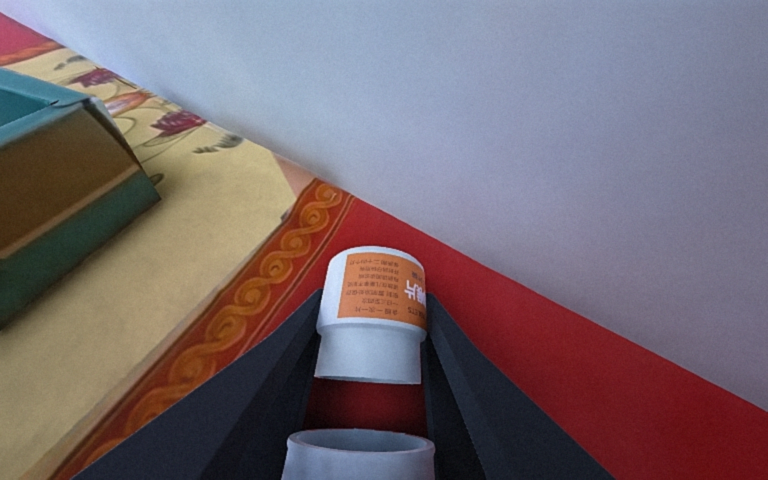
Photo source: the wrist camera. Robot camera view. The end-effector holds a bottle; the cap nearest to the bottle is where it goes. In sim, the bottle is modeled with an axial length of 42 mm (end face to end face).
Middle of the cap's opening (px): (362, 438)
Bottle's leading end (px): (367, 380)
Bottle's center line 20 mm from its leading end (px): (372, 320)
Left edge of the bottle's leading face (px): (315, 376)
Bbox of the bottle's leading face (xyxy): [314, 375, 420, 384]
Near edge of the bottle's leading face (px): (368, 377)
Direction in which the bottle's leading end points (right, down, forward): [-0.05, 0.84, -0.55]
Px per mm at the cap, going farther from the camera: 0.6
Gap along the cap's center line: 14.9 mm
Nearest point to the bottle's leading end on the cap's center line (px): (366, 380)
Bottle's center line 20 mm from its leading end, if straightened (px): (372, 320)
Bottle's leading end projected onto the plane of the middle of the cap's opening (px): (363, 436)
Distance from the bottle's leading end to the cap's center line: 2.3 mm
